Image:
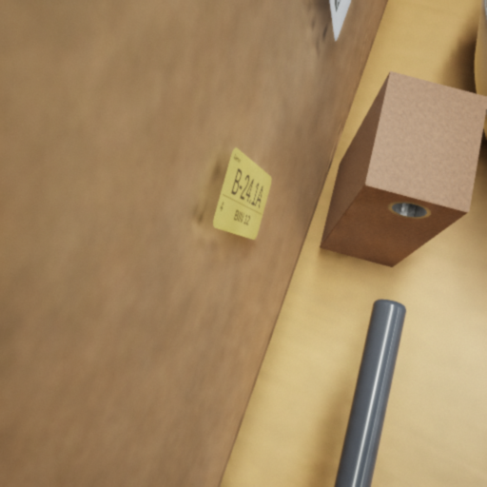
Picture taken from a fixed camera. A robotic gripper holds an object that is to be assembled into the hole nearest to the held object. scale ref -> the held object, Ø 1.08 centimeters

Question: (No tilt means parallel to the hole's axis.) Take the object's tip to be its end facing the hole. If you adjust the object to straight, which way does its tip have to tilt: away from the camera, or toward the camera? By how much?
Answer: Away from the camera, 1.8 degrees
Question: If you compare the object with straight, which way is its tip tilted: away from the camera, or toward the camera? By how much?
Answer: Toward the camera, 1.8 degrees
